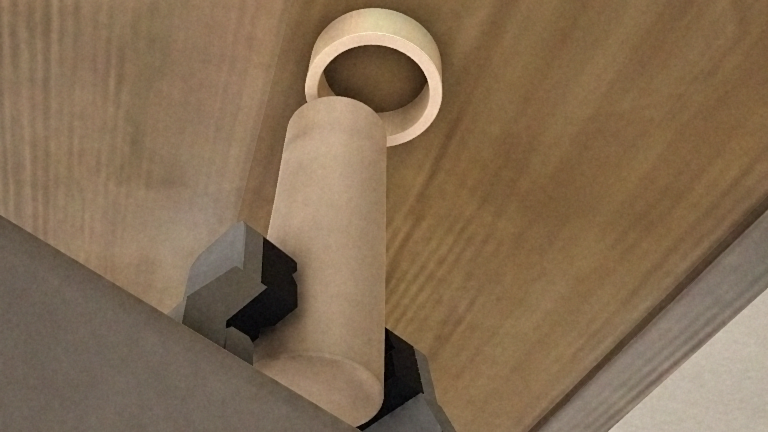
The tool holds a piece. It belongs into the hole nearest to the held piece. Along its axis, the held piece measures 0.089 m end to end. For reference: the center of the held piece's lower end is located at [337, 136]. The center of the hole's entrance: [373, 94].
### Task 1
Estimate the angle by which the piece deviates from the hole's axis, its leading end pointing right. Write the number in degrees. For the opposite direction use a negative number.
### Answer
-1

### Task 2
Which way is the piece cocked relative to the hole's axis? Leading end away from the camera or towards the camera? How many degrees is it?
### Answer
1 deg away

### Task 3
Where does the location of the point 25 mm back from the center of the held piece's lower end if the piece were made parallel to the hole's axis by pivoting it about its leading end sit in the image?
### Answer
[328, 192]

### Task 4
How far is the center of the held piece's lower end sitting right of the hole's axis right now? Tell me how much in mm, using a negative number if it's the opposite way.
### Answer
-9.2

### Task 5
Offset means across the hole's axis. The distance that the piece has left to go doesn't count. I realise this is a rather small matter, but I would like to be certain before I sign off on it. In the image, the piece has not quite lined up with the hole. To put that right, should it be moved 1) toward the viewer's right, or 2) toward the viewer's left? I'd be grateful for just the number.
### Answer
1

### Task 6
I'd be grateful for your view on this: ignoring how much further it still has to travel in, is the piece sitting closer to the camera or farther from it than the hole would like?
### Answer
farther

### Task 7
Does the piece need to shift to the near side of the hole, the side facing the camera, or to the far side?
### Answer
near

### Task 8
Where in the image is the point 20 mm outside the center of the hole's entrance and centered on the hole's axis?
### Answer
[369, 135]

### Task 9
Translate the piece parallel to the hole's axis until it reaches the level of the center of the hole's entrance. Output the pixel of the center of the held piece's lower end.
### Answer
[339, 122]

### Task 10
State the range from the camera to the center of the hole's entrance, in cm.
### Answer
20.0 cm

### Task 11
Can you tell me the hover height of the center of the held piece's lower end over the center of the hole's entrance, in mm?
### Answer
7.0

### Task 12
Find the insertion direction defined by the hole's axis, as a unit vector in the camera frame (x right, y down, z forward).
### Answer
[0.04, -0.70, 0.72]
